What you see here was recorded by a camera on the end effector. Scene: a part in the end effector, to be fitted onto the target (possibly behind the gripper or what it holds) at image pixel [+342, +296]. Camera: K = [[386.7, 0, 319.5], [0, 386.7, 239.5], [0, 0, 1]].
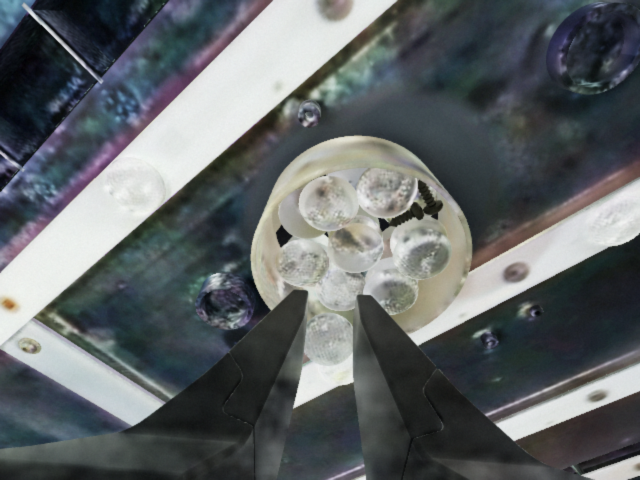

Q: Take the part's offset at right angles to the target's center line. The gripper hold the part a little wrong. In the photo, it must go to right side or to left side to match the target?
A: Right side
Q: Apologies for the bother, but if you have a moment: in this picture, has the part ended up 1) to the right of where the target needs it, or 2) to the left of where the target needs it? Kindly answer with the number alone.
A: 2
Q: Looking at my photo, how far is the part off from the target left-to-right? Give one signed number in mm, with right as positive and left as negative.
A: -4.4 mm
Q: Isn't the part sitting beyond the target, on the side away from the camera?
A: Yes
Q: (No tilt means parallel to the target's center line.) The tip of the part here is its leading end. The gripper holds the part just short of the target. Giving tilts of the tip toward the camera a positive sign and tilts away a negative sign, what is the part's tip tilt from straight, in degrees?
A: -22°
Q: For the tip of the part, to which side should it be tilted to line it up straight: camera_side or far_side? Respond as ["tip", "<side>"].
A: ["tip", "camera_side"]
